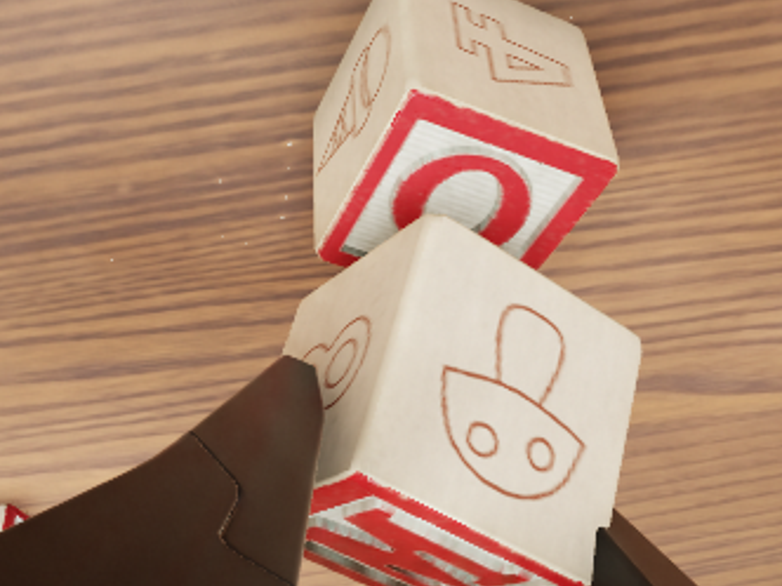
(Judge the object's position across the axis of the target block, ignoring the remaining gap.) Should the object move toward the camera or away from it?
away

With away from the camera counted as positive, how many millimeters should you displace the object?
2.2 mm

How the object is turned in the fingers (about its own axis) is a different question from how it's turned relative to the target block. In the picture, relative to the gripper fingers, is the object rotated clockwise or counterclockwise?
It's rotated clockwise.

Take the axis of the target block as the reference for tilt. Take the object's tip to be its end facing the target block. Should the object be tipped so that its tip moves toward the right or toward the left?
Its tip should move toward the left.

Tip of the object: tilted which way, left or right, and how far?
19° to the right

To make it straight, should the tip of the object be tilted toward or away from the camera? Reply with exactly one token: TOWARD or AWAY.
AWAY

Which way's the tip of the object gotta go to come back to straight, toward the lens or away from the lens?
Away

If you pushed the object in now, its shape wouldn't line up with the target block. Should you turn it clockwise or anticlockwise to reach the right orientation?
Turn it anticlockwise.

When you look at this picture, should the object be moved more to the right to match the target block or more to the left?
right
